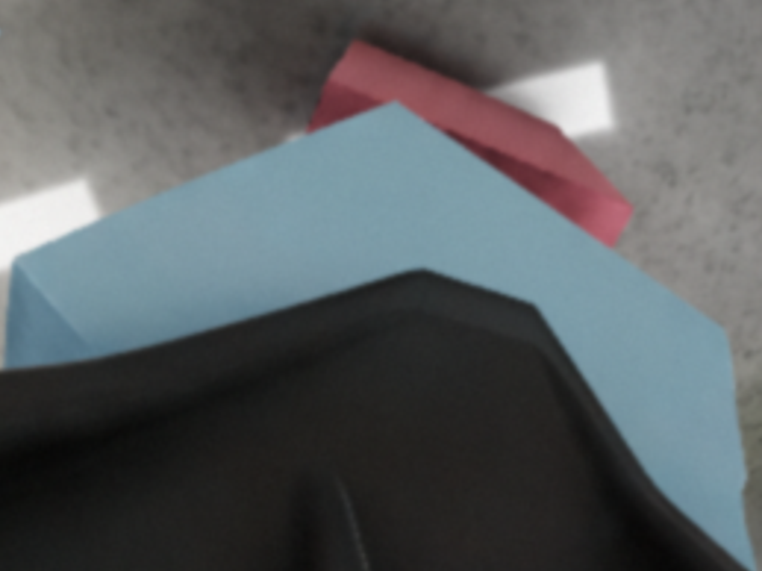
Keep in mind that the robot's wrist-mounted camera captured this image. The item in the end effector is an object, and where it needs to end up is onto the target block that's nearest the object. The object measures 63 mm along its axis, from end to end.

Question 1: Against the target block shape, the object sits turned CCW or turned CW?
CW
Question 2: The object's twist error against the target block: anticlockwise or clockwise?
The twist error is clockwise.
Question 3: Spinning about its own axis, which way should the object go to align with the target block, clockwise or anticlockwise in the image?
It should go anticlockwise.
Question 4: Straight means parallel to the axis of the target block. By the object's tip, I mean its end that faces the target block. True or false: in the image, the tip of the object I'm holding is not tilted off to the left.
True
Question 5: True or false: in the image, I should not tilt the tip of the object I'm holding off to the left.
False
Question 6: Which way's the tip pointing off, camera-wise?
Away from the camera.
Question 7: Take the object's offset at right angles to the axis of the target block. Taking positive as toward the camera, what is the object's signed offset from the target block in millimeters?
-3 mm
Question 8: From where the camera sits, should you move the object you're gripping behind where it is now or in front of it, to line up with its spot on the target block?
In front
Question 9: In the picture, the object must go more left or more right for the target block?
More left
